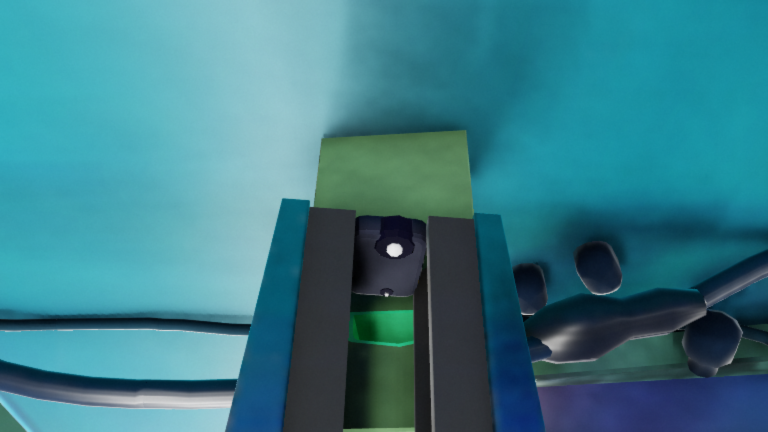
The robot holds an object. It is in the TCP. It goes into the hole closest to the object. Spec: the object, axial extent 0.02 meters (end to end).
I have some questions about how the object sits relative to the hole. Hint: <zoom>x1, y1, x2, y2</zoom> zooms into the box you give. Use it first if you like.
<zoom>290, 150, 490, 350</zoom>
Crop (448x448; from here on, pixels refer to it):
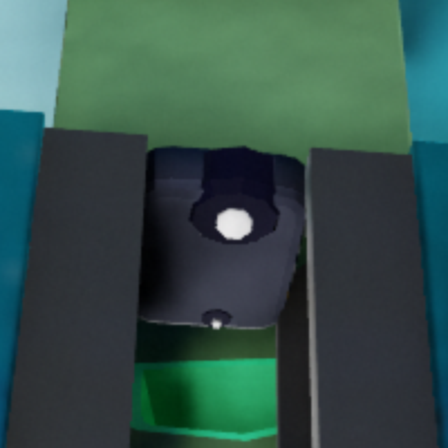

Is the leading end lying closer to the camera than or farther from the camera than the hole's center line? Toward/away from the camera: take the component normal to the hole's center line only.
farther

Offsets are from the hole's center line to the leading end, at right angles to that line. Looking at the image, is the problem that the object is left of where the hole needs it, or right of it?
It's left of it.

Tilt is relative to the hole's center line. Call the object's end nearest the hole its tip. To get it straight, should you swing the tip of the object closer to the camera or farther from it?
closer

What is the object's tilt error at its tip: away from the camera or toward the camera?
The tip is off by 3.1° away from the camera.
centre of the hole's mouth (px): (229, 399)
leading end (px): (203, 311)
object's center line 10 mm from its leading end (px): (215, 240)
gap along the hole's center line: 5.4 mm
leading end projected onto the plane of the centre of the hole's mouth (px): (209, 347)
